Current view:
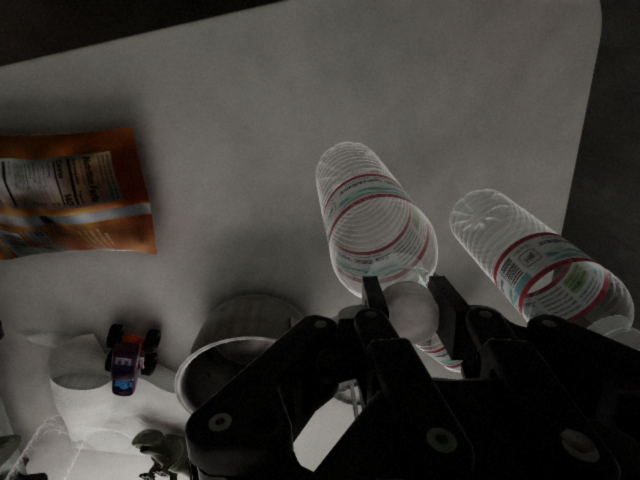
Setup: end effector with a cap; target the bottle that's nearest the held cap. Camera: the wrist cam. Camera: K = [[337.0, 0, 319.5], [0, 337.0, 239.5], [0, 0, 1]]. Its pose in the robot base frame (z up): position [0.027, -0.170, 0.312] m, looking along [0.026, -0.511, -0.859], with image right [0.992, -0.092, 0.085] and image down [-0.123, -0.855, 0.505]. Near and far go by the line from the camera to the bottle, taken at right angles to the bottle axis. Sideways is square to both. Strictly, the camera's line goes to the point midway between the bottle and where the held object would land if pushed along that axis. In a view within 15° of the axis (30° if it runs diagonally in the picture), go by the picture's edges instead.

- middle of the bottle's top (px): [400, 289]
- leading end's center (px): [405, 307]
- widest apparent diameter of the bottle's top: 58 px
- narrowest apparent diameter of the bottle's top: 43 px
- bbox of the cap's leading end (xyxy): [375, 281, 434, 333]
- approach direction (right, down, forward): [-0.08, -0.50, 0.86]
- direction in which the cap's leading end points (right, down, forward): [0.04, -0.30, 0.95]
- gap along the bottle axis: 12.7 mm
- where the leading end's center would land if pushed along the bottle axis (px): [397, 290]
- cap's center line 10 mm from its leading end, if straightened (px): [411, 323]
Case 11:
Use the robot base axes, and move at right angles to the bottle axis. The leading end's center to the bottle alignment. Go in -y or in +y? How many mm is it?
+y, 0.6 mm
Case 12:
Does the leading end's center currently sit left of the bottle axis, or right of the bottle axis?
left
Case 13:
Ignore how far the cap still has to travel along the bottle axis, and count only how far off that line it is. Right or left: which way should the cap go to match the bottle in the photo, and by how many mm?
Right, 1.6 mm
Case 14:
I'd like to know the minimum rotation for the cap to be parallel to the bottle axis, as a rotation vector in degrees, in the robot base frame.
[13, 6, 0]
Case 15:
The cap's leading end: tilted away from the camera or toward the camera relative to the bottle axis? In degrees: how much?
away, 14.5°
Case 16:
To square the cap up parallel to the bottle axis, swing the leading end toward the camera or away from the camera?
toward
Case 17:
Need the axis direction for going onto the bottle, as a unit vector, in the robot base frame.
[0.00, 0.00, -1.00]
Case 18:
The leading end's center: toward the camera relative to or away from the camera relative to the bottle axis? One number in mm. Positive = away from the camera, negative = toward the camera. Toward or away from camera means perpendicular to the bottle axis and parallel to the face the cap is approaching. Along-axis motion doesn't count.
0.1
